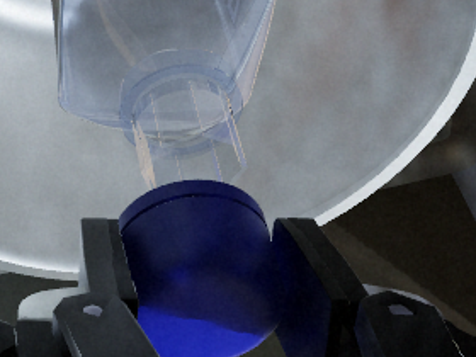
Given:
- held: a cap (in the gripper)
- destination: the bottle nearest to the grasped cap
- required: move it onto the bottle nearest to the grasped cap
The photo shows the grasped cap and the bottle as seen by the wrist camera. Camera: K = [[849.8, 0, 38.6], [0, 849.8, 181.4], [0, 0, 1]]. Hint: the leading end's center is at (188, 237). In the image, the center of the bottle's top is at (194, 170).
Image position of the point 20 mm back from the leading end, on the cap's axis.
(203, 312)
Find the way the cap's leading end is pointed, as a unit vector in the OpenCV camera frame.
[-0.01, -0.66, 0.76]
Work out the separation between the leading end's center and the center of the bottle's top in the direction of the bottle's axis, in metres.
0.0321 m
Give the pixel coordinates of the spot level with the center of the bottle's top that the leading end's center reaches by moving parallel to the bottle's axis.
(165, 127)
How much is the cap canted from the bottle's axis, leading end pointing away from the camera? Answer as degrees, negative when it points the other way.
7
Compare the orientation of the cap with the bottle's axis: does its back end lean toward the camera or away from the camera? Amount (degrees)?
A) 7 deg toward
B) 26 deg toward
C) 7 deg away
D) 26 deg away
A
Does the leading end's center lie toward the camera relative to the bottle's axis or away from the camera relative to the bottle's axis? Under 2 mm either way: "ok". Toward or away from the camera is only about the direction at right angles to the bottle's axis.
toward
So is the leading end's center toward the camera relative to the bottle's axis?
yes
